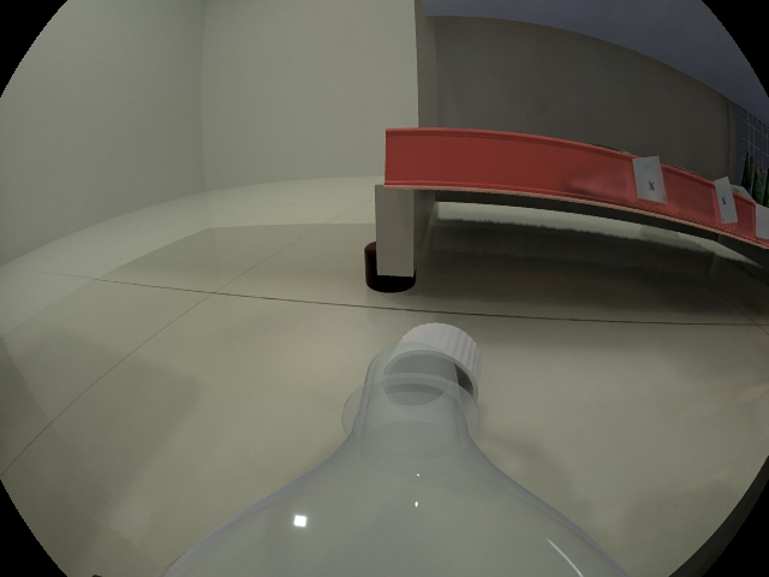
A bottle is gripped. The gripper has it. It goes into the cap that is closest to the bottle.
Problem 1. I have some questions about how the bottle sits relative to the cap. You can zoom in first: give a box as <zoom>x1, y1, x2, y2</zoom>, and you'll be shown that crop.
<zoom>190, 197, 570, 577</zoom>
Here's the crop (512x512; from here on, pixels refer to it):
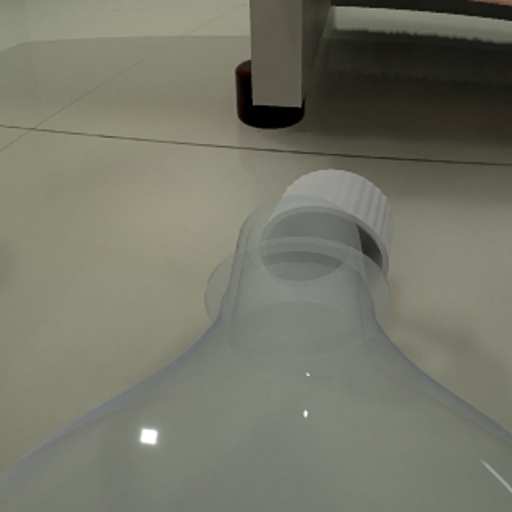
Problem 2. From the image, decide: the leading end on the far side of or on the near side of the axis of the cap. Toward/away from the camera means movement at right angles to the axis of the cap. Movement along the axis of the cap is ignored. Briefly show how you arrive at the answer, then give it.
Leading end at (299, 244), cap at (322, 260)
Gap along the axis ≈ 4.9 mm
Pushed straight in, it lands at (305, 230)
Its miss has a component of 21.9 px to the near side
Scale that way ≈ 3.31 px/mm
Offset = 21.9 / 3.31 = 6.6 mm
Answer: near side
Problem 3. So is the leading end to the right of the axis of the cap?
no
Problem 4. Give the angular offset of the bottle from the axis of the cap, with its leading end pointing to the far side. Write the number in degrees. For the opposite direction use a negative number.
+4
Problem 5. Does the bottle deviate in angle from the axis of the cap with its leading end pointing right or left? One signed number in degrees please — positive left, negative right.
+15
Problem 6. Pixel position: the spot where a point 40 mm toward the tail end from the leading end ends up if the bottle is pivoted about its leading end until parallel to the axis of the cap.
(217, 415)
